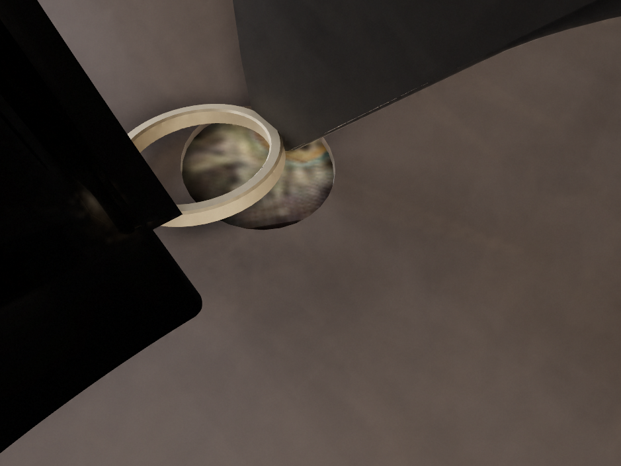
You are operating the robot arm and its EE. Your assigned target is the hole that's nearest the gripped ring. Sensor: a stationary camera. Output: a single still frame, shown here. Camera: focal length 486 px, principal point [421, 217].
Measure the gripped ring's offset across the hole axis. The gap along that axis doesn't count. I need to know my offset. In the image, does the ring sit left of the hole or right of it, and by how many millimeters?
Left of it, 10.9 mm

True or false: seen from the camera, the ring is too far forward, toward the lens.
True

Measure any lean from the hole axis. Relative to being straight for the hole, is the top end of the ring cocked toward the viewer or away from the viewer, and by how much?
Away from the viewer, 17°

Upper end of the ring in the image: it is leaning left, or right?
left

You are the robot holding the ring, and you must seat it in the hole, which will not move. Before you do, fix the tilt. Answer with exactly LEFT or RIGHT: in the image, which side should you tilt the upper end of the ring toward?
RIGHT
